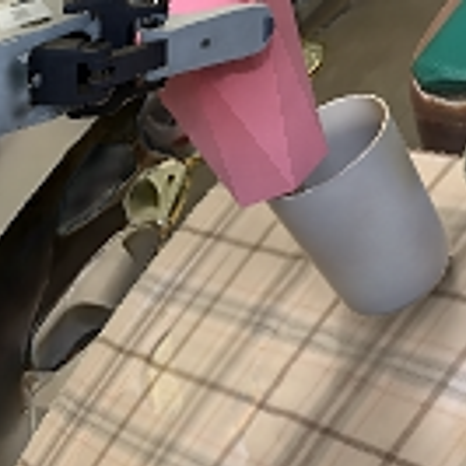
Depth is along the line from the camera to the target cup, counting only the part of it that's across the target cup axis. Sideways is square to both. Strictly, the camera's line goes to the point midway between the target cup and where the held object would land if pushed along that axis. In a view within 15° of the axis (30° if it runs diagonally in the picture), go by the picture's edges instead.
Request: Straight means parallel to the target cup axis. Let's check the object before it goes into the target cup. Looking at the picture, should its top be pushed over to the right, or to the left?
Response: Left
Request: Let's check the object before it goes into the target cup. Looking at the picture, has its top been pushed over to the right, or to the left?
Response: Right
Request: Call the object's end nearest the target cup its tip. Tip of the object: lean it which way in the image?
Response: Right
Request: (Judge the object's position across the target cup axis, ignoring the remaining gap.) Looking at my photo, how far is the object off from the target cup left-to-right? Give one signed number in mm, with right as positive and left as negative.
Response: -23.4 mm
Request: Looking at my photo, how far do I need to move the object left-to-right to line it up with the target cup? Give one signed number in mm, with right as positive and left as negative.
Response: +23.4 mm
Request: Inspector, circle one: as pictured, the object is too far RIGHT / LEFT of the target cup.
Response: Left
